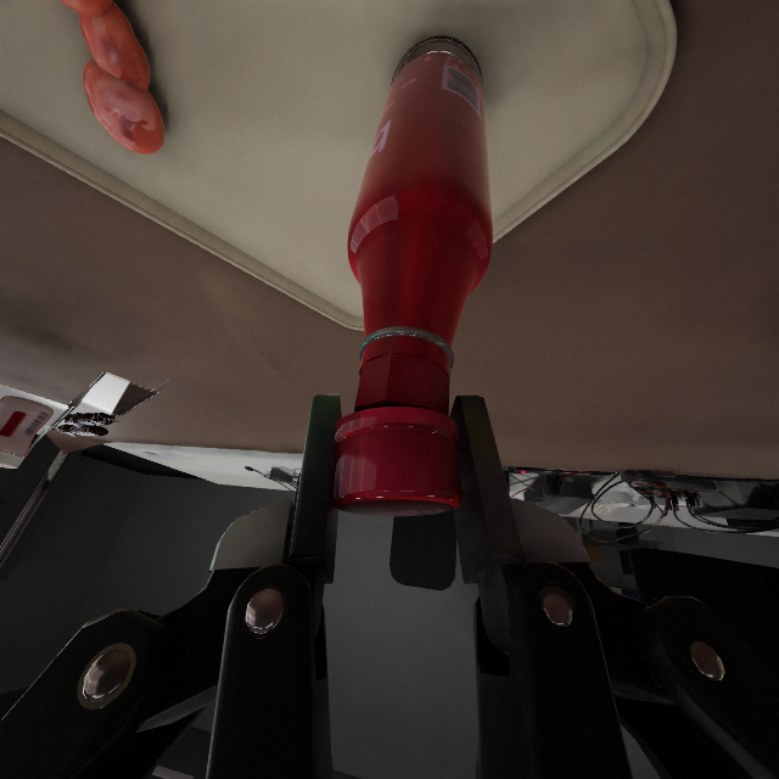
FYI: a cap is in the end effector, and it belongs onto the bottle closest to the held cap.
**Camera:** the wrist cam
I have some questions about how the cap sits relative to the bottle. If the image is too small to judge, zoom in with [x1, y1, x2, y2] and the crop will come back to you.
[320, 340, 510, 530]
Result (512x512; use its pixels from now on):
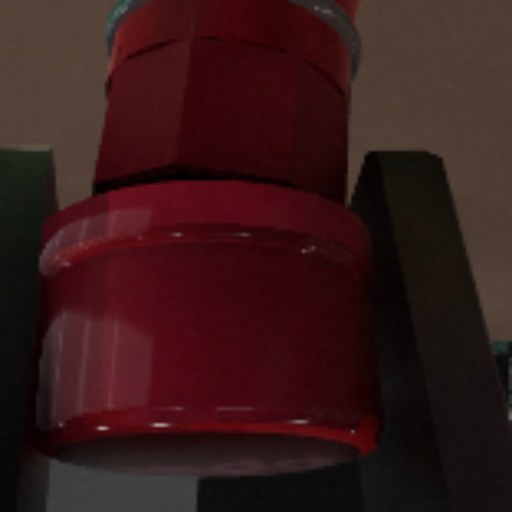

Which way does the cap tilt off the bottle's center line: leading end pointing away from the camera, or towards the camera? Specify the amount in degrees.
0°

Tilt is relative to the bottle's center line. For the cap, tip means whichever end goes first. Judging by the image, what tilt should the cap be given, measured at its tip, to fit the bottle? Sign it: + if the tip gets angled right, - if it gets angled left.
7°

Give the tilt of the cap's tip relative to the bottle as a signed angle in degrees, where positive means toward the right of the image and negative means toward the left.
-7°

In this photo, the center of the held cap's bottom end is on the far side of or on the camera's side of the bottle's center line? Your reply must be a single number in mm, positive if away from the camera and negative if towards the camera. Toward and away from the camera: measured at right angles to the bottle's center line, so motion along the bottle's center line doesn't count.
-1.5
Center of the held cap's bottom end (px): x=202, y=249
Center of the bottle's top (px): x=212, y=222
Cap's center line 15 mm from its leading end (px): x=205, y=426
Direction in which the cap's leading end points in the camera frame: [0.00, -0.88, 0.47]
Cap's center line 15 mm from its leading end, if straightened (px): x=182, y=424
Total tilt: 7°
